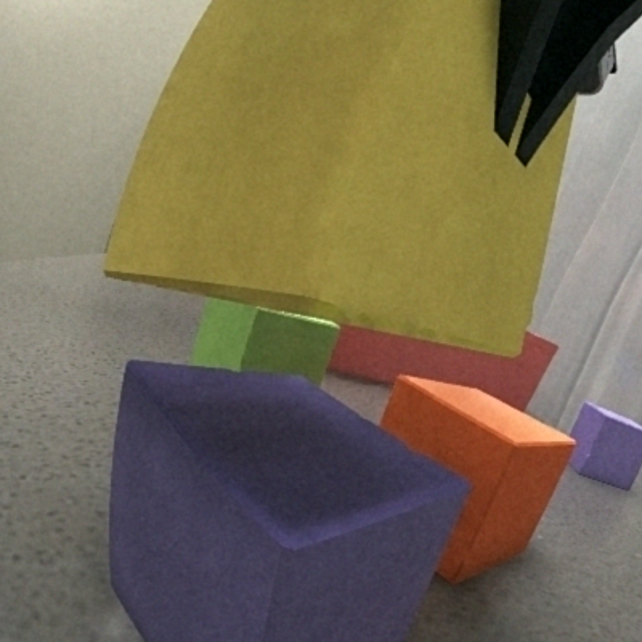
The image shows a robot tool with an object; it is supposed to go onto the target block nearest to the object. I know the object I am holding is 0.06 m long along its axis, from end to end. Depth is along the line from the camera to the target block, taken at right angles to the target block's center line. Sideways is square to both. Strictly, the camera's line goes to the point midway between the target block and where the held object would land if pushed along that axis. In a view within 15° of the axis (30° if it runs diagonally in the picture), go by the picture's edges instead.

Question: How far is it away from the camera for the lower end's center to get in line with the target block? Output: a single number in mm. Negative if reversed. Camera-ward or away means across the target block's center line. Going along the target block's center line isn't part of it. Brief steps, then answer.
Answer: Lower end at [309, 315], target block at [296, 425]
Gap along the axis ≈ 20.3 mm
Pushed straight on, it lands at [272, 428]
Its miss has a component of 10.0 px nearer to the camera
Scale that way ≈ 2.06 px/mm
Offset = 10.0 / 2.06 = 4.9 mm
So: 4.9
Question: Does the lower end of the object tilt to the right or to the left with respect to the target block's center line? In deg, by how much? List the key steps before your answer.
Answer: Lower end at [309, 315]
50 mm back along its center line: [389, 55]
If it were straight, that would be at [437, 54]
The difference has a component of 42.9 px to the left
At about 5.38 px/mm, that's 42.9 / 5.38 = 8.0 mm
Its rear end leans asin(8.0 / 50) = 9° that way, so its lower end points to the right
So: 9° right
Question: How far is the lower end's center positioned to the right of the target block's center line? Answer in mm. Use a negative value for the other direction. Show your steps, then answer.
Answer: Lower end at [309, 315], target block at [296, 425]
Gap along the axis ≈ 20.3 mm
Pushed straight on, it lands at [272, 428]
Its miss has a component of 21.4 px to the left
Scale that way ≈ 5.51 px/mm
Offset = 21.4 / 5.51 = 3.9 mm
So: -3.9
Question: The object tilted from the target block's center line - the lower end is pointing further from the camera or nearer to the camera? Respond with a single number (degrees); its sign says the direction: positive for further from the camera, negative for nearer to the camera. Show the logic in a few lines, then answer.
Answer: If it were straight, the object would be seen about 83° from end-on
It's seen about 91° from end-on
Its rear end leans 91 - 83 = 8° further from the camera, so its lower end points nearer to the camera
So: -8
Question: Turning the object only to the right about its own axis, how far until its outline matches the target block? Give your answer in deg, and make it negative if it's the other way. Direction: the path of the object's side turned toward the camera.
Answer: -1
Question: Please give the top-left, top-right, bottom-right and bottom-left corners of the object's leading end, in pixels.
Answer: [100, 275], [309, 310], [524, 360], [309, 317]
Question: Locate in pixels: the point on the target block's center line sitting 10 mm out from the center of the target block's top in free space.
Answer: [312, 375]
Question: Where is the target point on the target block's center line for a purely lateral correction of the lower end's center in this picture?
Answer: [331, 320]
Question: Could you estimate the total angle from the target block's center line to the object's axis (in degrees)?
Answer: 12
